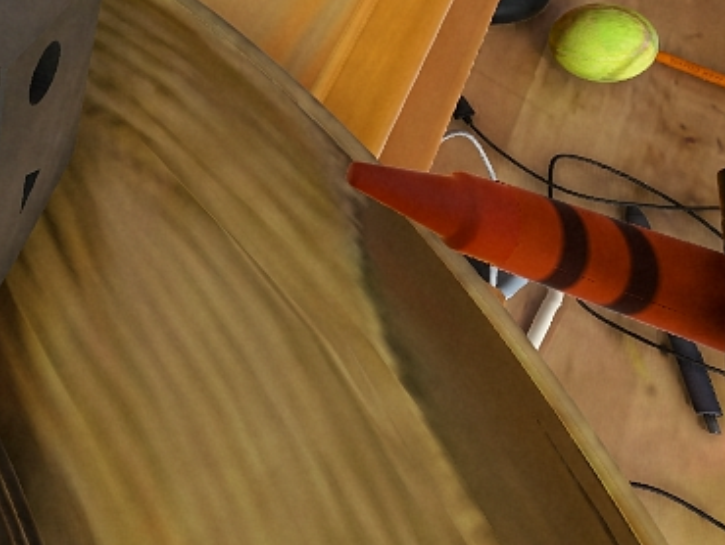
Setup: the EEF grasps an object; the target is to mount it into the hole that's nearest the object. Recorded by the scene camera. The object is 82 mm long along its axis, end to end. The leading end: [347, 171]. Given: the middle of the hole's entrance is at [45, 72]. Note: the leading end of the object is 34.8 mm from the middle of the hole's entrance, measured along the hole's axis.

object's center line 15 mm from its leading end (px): [522, 232]
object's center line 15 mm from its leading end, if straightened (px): [517, 228]
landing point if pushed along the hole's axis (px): [45, 68]

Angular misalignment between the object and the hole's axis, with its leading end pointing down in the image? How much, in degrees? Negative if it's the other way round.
-1

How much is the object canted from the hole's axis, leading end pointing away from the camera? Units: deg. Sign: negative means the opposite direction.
5

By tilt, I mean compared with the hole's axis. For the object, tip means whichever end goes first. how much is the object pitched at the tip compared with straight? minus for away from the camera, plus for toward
-5°
